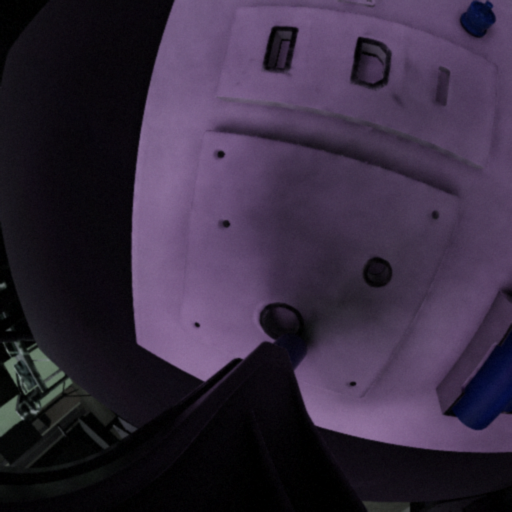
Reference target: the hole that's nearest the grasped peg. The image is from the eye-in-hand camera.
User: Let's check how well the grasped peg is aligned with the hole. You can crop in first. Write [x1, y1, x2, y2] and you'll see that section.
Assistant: [230, 270, 350, 390]
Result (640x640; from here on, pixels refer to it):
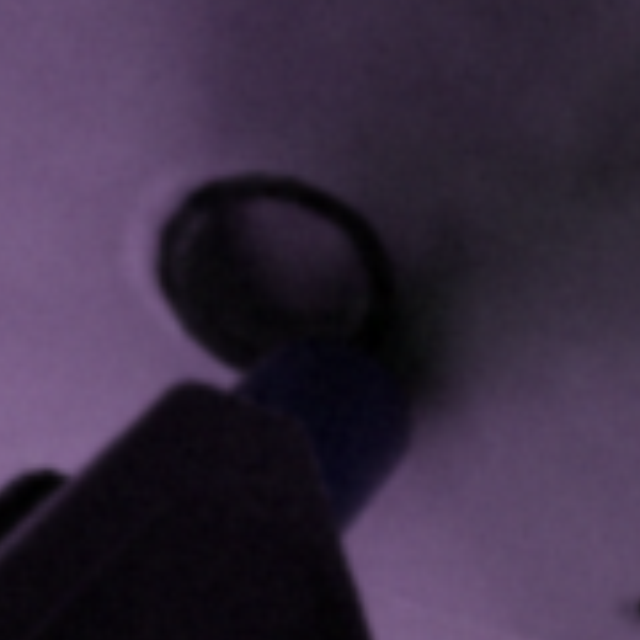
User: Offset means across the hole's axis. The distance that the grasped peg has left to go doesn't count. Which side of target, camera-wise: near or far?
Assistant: Far.
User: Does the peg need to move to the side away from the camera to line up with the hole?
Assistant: No
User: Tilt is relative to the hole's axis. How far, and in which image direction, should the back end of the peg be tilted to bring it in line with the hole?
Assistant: 13° to the right
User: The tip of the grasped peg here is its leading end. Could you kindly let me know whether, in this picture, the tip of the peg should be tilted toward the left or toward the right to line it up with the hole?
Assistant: The tip should be tilted toward the left.
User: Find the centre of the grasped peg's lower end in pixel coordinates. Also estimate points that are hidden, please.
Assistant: (332, 413)
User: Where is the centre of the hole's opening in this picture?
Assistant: (275, 283)
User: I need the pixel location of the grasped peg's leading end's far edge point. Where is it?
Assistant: (300, 476)
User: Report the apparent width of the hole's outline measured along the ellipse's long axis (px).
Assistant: 191
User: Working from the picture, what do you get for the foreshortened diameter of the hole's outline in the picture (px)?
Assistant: 155
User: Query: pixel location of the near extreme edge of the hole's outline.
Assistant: (305, 207)
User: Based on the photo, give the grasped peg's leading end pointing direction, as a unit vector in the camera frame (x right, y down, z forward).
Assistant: [0.50, -0.09, 0.86]
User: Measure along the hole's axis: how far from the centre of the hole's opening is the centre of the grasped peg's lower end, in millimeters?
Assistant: 2.7 mm
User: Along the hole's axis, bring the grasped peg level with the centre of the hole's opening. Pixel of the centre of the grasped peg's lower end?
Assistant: (339, 395)
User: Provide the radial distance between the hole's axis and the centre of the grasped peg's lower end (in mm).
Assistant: 13.0
